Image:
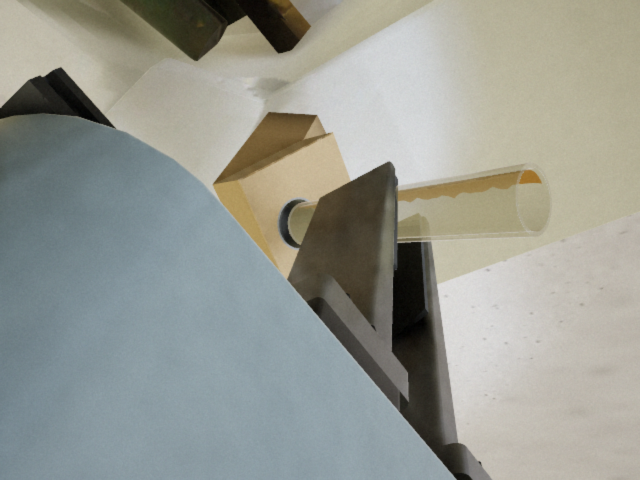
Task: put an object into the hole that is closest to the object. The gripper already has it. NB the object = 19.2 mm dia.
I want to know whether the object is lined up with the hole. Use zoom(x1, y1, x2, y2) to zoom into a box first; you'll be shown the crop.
zoom(250, 150, 450, 350)
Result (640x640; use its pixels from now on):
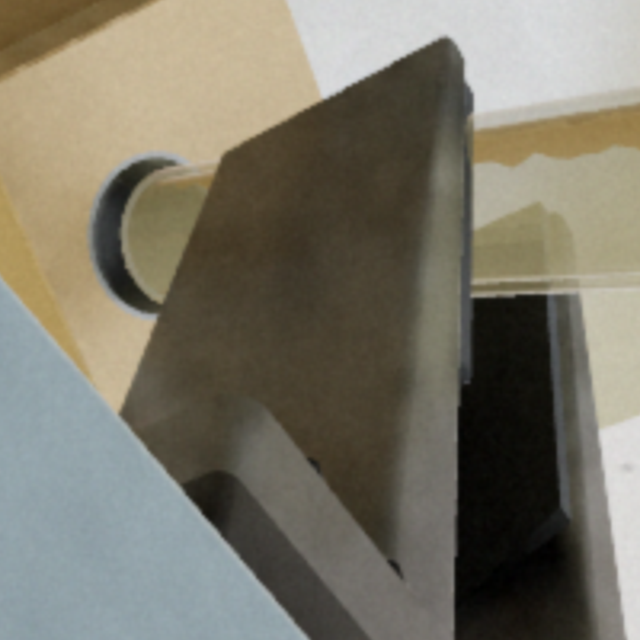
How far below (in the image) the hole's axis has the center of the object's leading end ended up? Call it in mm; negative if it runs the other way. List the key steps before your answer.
Leading end at x=178, y=237, hole at x=159, y=236
Gap along the axis ≈ 9.4 mm
Pushed straight in, it lands at x=139, y=237
Its miss has a component of 1.5 px toward the bottom of the picture
Scale that way ≈ 7.07 px/mm
Offset = 1.5 / 7.07 = 0.2 mm
Final answer: 0.2
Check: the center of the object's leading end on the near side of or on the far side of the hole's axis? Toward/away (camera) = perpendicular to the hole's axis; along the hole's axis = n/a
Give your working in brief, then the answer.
Leading end at x=178, y=237, hole at x=159, y=236
Gap along the axis ≈ 9.4 mm
Pushed straight in, it lands at x=139, y=237
Its miss has a component of 20.2 px to the near side
Scale that way ≈ 5.78 px/mm
Offset = 20.2 / 5.78 = 3.5 mm
Final answer: near side
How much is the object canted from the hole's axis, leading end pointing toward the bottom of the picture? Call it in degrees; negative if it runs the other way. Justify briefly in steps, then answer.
Leading end at x=178, y=237
50 mm back along its center line: x=451, y=208
If it were straight, that would be at x=453, y=236
The difference has a component of 28.0 px toward the top of the picture
At about 9.27 px/mm, that's 28.0 / 9.27 = 3.0 mm
Its back end leans asin(3.0 / 50) = 3° that way, so its leading end points toward the bottom of the picture
Final answer: 3
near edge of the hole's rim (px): x=93, y=236
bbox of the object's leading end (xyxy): [120, 167, 234, 308]
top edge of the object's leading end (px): x=176, y=167
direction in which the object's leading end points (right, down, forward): [-0.61, 0.04, 0.79]
